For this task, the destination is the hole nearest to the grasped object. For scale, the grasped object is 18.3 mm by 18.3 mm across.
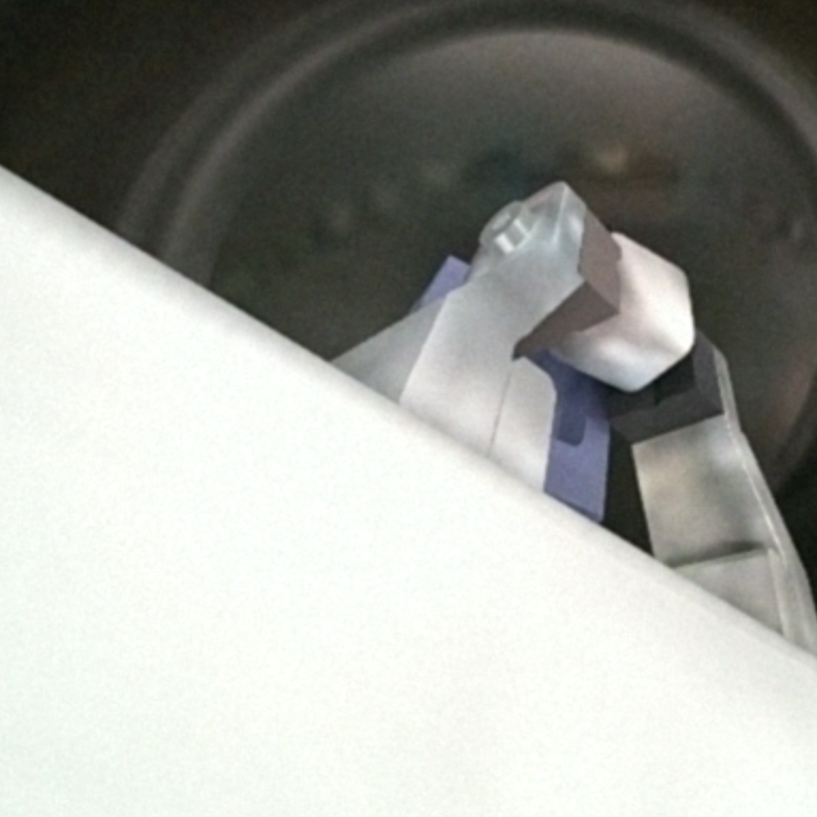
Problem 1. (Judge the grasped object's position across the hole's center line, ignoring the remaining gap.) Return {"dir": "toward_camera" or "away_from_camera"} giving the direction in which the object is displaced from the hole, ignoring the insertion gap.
{"dir": "away_from_camera"}

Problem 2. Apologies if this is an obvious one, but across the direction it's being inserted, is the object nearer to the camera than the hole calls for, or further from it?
further

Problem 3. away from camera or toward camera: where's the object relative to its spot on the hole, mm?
away from camera, 2.2 mm

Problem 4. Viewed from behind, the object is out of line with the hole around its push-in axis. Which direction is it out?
Counterclockwise
